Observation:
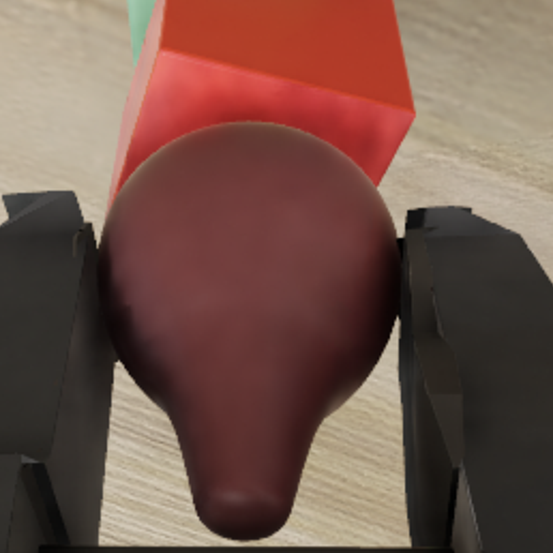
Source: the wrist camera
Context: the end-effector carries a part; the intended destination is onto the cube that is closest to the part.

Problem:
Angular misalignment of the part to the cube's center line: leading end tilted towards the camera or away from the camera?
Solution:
Towards
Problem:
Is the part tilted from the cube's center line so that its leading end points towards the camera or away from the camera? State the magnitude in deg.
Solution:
3° towards
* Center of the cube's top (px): (249, 183)
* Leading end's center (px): (248, 219)
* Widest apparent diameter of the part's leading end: 260 px
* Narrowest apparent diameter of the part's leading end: 196 px
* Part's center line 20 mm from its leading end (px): (245, 349)
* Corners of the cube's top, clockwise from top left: (158, 45), (419, 114), (327, 303), (97, 245)
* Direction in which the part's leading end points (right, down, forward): [0.10, -0.65, 0.76]
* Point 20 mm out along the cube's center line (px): (247, 295)
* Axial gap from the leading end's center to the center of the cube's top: 7 mm
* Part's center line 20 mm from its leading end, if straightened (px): (246, 341)
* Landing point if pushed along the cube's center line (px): (248, 184)
